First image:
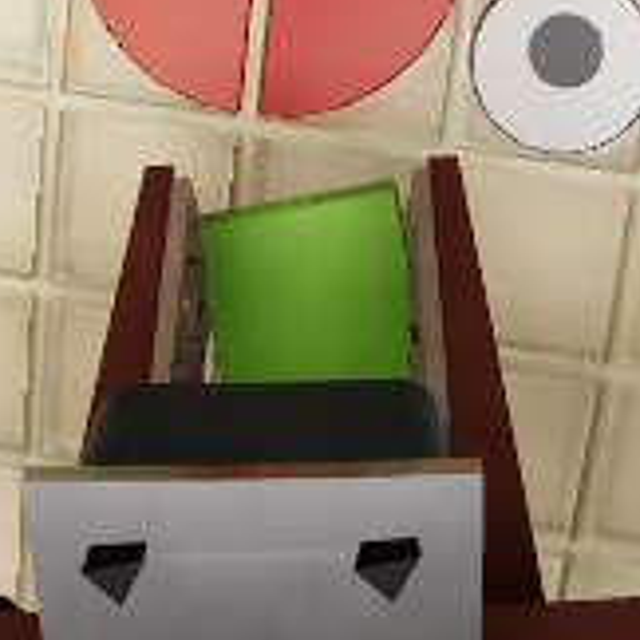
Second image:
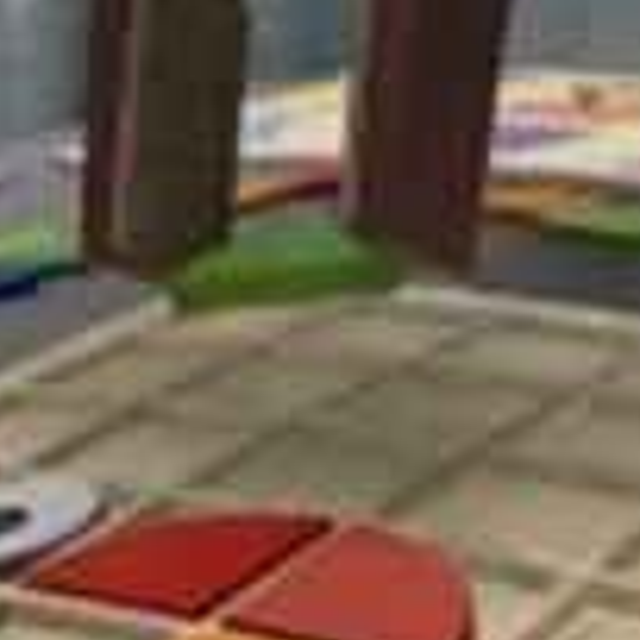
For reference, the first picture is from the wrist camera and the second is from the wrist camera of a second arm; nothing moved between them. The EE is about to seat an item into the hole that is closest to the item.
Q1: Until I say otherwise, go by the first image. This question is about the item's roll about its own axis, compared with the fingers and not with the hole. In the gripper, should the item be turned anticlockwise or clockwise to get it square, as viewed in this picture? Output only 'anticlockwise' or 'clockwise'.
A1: clockwise

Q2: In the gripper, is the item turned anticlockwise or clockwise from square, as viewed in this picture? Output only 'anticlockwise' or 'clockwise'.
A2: anticlockwise

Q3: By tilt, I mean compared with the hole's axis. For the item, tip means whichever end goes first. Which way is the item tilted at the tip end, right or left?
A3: Left

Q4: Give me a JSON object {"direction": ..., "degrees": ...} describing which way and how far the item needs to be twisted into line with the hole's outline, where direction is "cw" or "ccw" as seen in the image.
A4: {"direction": "cw", "degrees": 18.1}

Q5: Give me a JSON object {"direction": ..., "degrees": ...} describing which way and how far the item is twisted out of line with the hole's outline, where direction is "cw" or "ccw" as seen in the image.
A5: {"direction": "ccw", "degrees": 18.1}

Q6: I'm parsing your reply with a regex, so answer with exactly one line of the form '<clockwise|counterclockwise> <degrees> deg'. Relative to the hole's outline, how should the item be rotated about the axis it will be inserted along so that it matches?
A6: clockwise 18.1 deg
